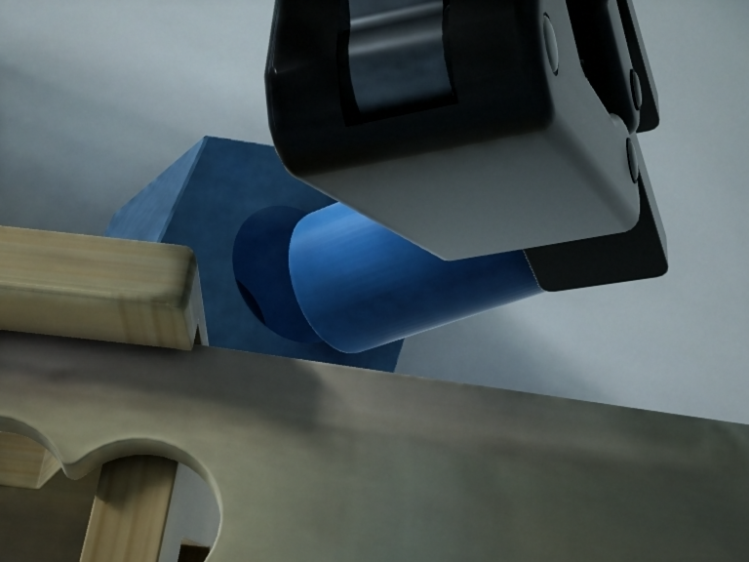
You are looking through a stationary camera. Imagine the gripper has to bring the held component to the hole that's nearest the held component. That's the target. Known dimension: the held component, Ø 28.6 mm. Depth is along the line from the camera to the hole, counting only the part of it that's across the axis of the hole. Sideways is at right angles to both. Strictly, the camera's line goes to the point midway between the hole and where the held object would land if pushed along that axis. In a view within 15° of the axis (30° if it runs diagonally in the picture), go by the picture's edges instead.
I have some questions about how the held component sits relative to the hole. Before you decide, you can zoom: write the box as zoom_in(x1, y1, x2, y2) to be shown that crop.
zoom_in(140, 100, 470, 430)
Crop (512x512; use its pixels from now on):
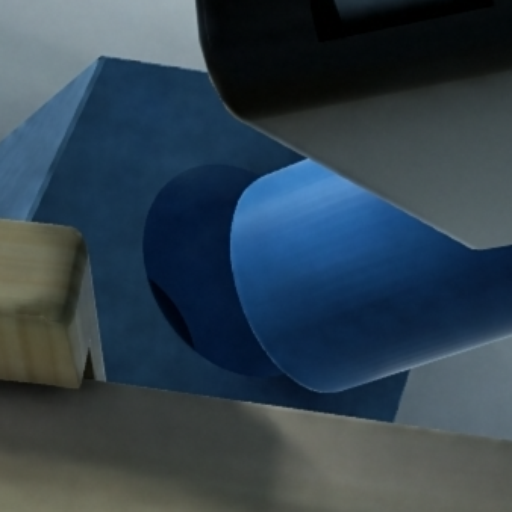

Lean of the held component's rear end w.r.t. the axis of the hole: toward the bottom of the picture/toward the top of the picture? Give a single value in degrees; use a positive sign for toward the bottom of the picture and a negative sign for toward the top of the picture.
10

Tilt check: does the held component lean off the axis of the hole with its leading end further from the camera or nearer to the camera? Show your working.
If it were straight, the held component would be seen about 41° from end-on
It's seen about 58° from end-on
Its rear end leans 58 - 41 = 17° further from the camera, so its leading end points nearer to the camera
Final answer: Nearer

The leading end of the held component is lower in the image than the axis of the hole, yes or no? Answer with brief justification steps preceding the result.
Leading end at (296, 285), hole at (241, 269)
Gap along the axis ≈ 8.3 mm
Pushed straight in, it lands at (259, 307)
Its miss has a component of 42.6 px toward the bottom of the picture
Scale that way ≈ 7.77 px/mm
Offset = 42.6 / 7.77 = 5.5 mm
Final answer: Yes
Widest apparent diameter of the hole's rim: 227 px
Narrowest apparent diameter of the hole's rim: 173 px
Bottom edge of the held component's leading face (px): (341, 388)
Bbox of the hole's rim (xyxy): [143, 164, 333, 376]
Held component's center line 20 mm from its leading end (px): (429, 238)
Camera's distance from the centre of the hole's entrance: 26.5 cm
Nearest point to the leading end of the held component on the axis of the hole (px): (277, 246)
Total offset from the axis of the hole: 5.5 mm
